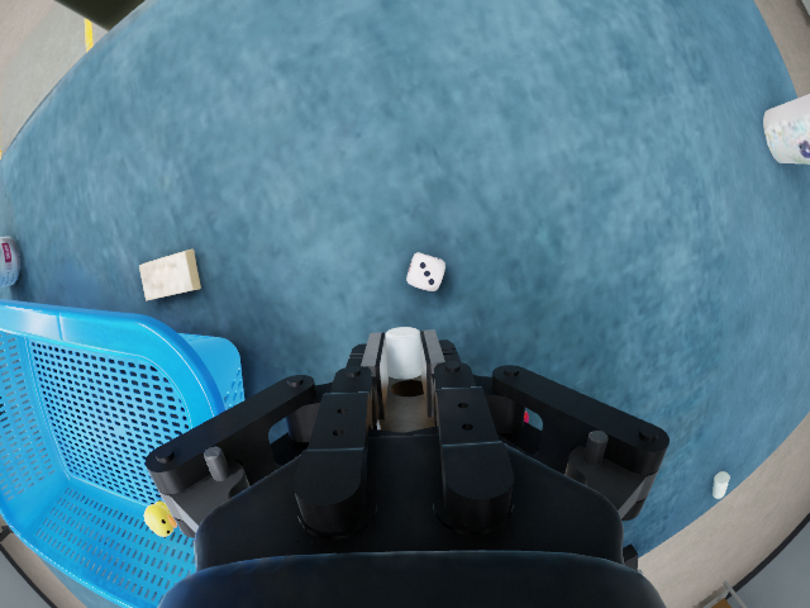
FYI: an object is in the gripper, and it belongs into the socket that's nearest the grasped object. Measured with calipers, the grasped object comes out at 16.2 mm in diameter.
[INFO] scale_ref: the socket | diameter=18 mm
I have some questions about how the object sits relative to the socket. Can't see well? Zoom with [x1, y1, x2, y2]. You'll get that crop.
[330, 290, 460, 420]
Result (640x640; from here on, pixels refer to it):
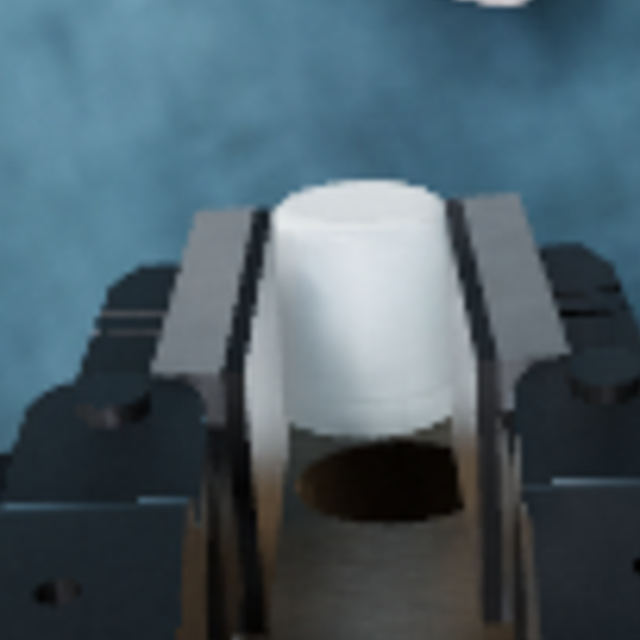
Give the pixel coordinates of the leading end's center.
[369, 401]
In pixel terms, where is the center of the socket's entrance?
[394, 481]
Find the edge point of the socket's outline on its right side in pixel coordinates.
[493, 475]
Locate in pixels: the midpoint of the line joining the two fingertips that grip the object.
[363, 335]
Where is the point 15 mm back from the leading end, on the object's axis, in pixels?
[361, 243]
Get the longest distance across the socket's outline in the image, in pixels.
197 px
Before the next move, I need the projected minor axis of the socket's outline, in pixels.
82 px
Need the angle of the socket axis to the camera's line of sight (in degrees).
65 deg
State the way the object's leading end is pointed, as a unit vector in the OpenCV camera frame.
[0.04, 0.98, 0.21]
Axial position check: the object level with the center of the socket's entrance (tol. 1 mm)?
no
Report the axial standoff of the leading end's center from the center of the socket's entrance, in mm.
9.0 mm
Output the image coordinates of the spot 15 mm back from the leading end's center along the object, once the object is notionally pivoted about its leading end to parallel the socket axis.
[360, 242]
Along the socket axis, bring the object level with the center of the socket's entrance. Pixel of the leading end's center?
[373, 492]
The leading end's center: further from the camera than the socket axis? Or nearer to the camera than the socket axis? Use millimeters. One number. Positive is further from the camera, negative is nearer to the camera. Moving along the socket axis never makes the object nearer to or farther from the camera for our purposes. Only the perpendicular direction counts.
-2.2
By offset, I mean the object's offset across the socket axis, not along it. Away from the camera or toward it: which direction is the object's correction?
Away from the camera.
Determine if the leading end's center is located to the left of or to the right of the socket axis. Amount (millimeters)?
left, 1.9 mm
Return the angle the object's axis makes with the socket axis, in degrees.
1 deg
